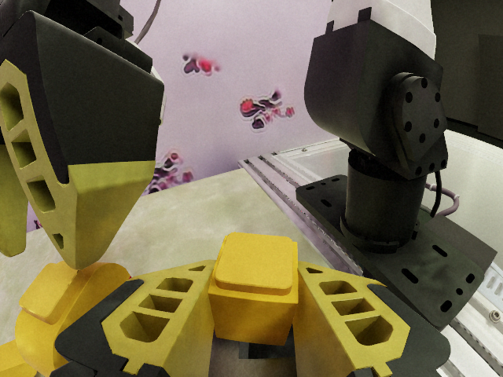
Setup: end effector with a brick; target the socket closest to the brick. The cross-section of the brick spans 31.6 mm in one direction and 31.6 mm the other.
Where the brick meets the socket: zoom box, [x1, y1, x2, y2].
[180, 167, 390, 377]
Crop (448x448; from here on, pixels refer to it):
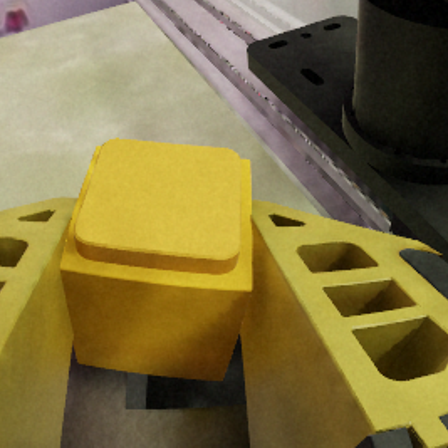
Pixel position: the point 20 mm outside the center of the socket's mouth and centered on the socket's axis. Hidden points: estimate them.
(191, 300)
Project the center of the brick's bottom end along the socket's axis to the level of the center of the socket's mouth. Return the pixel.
(160, 322)
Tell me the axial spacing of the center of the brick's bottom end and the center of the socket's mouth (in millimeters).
3.1 mm
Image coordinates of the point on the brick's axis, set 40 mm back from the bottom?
(163, 203)
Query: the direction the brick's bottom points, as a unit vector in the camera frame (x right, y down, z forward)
[-0.01, 0.88, 0.48]
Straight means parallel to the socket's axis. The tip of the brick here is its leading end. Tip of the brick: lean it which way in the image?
Right
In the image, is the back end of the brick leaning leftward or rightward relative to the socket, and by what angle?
Rightward, 9.1°
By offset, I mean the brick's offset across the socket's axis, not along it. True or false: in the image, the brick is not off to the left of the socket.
False
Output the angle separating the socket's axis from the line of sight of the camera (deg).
27.5°
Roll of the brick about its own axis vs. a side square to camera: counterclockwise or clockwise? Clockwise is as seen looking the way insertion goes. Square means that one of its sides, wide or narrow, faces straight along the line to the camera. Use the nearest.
Clockwise
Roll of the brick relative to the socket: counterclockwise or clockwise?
Clockwise
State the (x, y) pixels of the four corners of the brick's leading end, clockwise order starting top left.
(105, 256), (228, 269), (223, 381), (77, 363)
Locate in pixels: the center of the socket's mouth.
(199, 344)
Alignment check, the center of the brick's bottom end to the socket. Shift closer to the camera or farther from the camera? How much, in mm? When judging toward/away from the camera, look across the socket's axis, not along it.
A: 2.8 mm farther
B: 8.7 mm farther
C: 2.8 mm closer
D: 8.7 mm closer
D
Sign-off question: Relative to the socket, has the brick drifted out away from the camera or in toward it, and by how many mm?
Out away from the camera, 8.7 mm
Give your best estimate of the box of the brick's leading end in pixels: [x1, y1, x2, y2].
[77, 256, 228, 381]
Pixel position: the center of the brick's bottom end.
(158, 315)
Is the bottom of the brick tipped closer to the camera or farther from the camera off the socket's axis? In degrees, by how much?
Farther, 3.0°
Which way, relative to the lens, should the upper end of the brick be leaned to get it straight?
Away from the lens
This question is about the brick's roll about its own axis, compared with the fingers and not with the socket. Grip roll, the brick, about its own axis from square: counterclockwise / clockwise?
Clockwise
